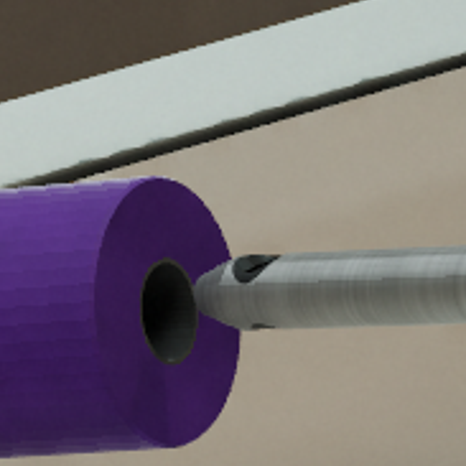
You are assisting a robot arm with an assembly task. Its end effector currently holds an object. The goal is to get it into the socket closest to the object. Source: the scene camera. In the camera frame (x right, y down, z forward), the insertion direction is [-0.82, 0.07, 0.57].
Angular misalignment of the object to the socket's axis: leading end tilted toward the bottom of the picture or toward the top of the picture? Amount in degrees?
up, 1 degree
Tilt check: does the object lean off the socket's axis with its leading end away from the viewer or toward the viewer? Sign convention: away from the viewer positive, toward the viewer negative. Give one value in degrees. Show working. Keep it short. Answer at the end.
If it were straight, the object would be seen about 57° from end-on
It's seen about 42° from end-on
Its tail end leans 57 - 42 = 15° toward the viewer, so its leading end points away from the viewer
=> +15
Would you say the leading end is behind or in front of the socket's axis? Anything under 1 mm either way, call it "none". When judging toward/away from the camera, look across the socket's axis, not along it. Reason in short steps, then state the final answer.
Leading end at (207, 294), socket at (168, 311)
Gap along the axis ≈ 7.7 mm
Pushed straight in, it lands at (146, 299)
Its miss has a component of 20.9 px toward the viewer
Scale that way ≈ 5.09 px/mm
Offset = 20.9 / 5.09 = 4.1 mm
=> in front
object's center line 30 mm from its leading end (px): (404, 286)
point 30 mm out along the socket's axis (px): (408, 293)
